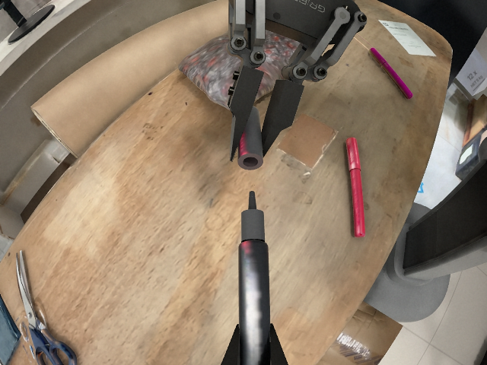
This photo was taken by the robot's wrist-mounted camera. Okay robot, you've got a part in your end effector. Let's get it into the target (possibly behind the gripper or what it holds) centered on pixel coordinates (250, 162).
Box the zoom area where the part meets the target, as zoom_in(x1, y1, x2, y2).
zoom_in(210, 130, 340, 260)
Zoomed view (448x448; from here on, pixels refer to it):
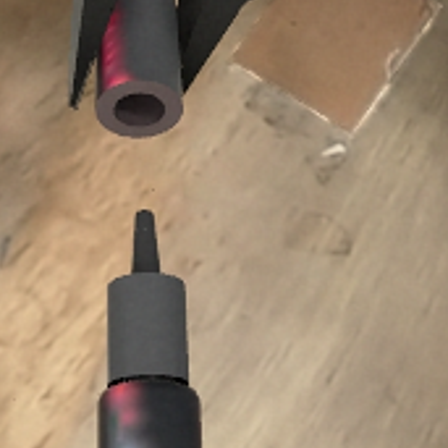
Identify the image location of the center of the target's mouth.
(139, 110)
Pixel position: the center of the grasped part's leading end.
(144, 212)
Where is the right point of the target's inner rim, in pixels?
(165, 109)
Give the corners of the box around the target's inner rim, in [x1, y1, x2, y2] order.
[113, 92, 165, 126]
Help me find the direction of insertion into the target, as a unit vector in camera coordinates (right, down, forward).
[0.00, -0.81, 0.59]
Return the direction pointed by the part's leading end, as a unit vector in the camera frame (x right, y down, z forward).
[-0.01, -0.88, 0.48]
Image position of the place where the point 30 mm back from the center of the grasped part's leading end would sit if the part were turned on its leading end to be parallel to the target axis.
(148, 394)
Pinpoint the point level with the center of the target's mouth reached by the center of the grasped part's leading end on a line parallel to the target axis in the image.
(141, 98)
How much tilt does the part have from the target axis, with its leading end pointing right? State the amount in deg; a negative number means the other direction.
0.0
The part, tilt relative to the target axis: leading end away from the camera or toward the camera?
toward
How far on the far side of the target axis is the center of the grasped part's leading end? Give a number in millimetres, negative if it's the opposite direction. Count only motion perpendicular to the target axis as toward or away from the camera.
-3.1
